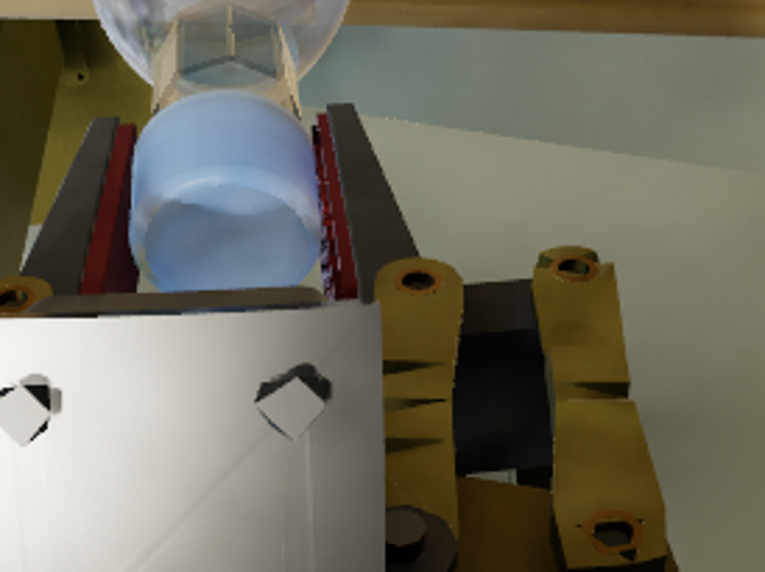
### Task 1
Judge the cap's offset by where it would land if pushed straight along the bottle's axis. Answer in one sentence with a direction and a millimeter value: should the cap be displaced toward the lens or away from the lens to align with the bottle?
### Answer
It should be displaced 5.2 mm toward the lens.
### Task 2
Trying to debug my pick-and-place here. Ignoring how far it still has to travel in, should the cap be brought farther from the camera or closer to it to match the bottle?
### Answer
Closer
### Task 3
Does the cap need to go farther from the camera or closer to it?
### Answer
Closer to the camera, by 5.2 mm.
